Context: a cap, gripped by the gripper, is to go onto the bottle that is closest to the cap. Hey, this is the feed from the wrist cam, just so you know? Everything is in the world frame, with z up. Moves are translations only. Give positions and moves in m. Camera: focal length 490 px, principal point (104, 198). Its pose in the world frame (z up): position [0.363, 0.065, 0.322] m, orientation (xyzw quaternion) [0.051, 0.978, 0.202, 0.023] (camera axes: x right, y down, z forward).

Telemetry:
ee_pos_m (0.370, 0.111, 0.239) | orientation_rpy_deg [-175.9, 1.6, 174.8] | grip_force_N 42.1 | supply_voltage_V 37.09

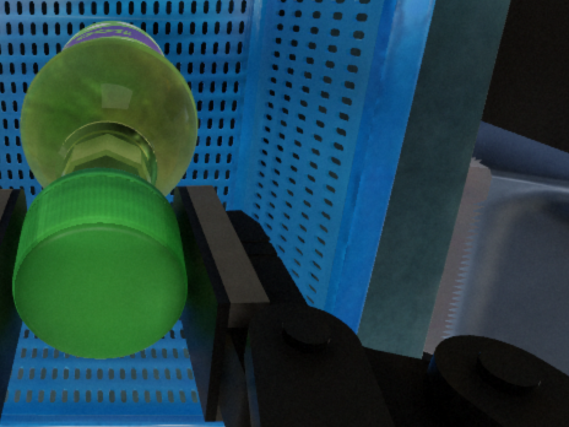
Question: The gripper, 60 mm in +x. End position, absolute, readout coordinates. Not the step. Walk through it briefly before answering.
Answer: Now at (0.370, 0.111, 0.239)
Move by (0.060, 0.000, 0.000)
x: 0.370 + 0.060 = 0.430
y: 0.111 + 0.000 = 0.111
z: 0.239 + 0.000 = 0.239
=> (0.430, 0.111, 0.239)
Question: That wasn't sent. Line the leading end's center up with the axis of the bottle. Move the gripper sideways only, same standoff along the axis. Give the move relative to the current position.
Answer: (0.000, 0.005, 0.000)
